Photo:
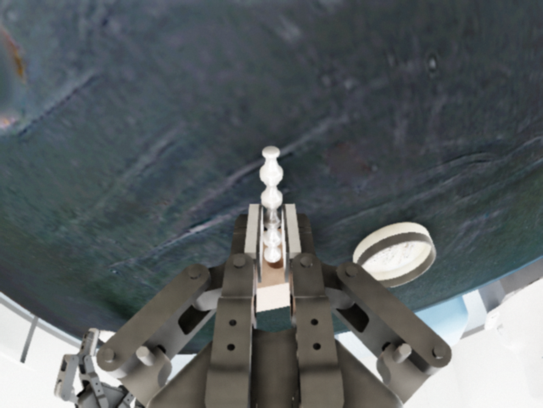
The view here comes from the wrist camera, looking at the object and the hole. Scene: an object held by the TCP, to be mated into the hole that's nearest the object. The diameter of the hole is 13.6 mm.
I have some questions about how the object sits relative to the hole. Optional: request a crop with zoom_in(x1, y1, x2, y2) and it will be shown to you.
zoom_in(220, 200, 320, 300)
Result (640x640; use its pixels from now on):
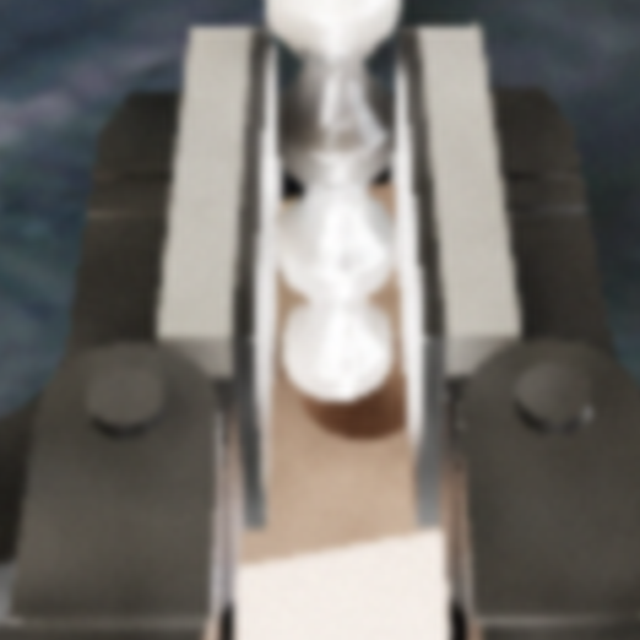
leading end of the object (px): (338, 358)
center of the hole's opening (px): (363, 386)
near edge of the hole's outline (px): (362, 440)
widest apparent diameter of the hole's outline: 130 px
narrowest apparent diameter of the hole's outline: 105 px
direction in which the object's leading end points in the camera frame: [0.01, 0.73, 0.69]
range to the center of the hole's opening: 18.7 cm
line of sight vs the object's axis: 35.8 degrees
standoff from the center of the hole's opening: 5 mm
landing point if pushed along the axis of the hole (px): (337, 386)
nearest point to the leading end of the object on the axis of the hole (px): (364, 358)

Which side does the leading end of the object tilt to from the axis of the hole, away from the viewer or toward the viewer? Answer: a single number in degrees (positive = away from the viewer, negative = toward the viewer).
-0.2

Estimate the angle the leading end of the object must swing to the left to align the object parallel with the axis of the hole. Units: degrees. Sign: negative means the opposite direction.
1.0

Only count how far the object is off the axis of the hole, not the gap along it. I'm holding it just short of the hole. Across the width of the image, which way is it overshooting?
To the left.

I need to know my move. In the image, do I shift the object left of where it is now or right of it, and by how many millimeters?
Right of it, 3 mm
